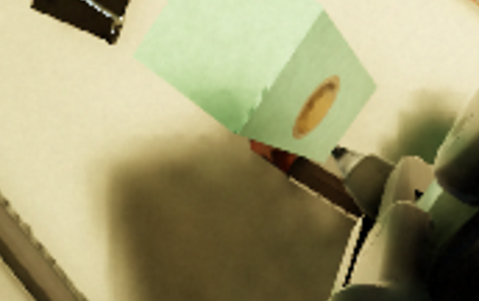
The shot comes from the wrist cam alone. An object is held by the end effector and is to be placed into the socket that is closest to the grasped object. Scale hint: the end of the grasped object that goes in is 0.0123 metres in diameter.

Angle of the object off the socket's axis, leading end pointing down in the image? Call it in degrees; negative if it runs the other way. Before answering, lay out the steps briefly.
Leading end at x=334, y=149
10 mm back along its center line: x=366, y=176
If it were straight, that would be at x=370, y=174
The difference has a component of 3.3 px down in the image
At about 4.55 px/mm, that's 3.3 / 4.55 = 0.7 mm
Its back end leans asin(0.7 / 10) = 4° that way, so its leading end points up in the image
So: -4
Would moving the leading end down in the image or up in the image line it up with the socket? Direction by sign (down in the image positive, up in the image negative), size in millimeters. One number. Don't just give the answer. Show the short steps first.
Leading end at x=334, y=149, socket at x=316, y=108
Gap along the axis ≈ 7.6 mm
Pushed straight in, it lands at x=308, y=130
Its miss has a component of 23.0 px down in the image
Scale that way ≈ 4.45 px/mm
Offset = 23.0 / 4.45 = 5.2 mm
So: -5.2
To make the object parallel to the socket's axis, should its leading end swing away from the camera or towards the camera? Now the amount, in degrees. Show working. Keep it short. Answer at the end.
If it were straight, the object would be seen about 75° from end-on
It's seen about 65° from end-on
Its back end leans 75 - 65 = 10° towards the camera, so its leading end points away from the camera
So: Towards, 10°
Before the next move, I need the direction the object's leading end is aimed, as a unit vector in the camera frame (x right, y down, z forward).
[-0.68, -0.61, 0.40]
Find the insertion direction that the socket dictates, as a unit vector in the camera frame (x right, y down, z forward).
[-0.78, -0.58, 0.24]
